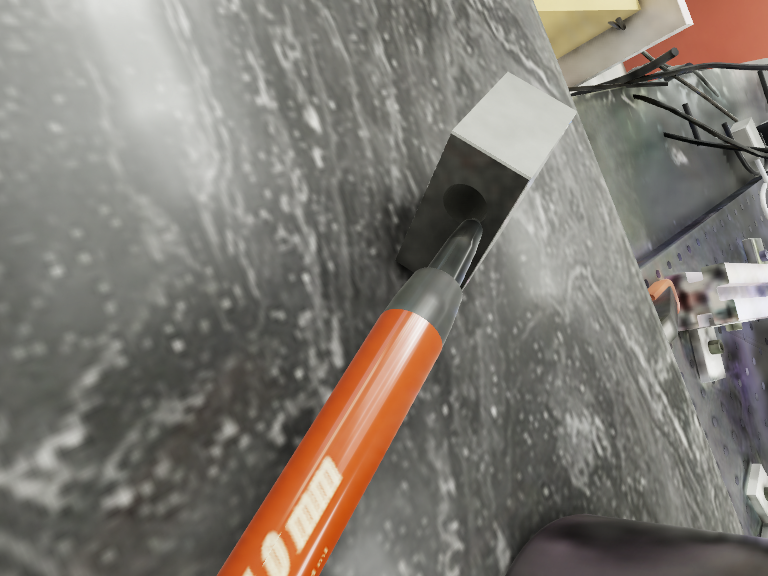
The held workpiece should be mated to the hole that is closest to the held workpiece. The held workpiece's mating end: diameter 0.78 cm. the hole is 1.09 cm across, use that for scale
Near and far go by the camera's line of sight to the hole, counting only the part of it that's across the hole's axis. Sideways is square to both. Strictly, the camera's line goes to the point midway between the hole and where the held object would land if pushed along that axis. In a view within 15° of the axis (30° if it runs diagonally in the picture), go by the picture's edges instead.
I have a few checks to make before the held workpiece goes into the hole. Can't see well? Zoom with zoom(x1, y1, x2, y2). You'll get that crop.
zoom(350, 150, 520, 320)
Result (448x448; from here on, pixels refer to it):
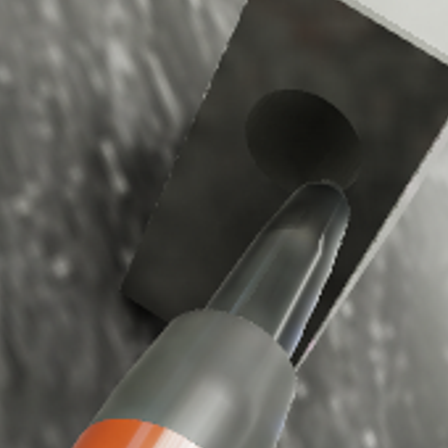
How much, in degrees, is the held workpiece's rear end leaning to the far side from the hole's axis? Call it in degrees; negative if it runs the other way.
1.2
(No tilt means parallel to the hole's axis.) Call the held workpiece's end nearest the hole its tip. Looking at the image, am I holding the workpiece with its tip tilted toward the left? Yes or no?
Yes
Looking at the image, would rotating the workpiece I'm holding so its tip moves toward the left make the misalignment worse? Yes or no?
Yes
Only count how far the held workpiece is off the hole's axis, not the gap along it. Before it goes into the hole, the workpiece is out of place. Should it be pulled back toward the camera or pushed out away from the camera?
Pulled back
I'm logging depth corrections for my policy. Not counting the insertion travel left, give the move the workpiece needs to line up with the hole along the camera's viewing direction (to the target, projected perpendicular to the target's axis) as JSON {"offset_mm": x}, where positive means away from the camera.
{"offset_mm": -2.0}
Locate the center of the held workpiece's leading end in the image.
[331, 189]
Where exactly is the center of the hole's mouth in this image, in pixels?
[302, 144]
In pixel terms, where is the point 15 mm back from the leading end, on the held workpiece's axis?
[267, 298]
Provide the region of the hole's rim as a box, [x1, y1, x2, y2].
[245, 89, 361, 198]
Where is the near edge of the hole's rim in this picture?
[332, 104]
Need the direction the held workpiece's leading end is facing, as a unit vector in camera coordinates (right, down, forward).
[0.44, -0.66, 0.61]
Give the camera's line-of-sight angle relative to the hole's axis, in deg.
40.7°
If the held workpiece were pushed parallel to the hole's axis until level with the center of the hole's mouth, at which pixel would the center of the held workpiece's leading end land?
[331, 189]
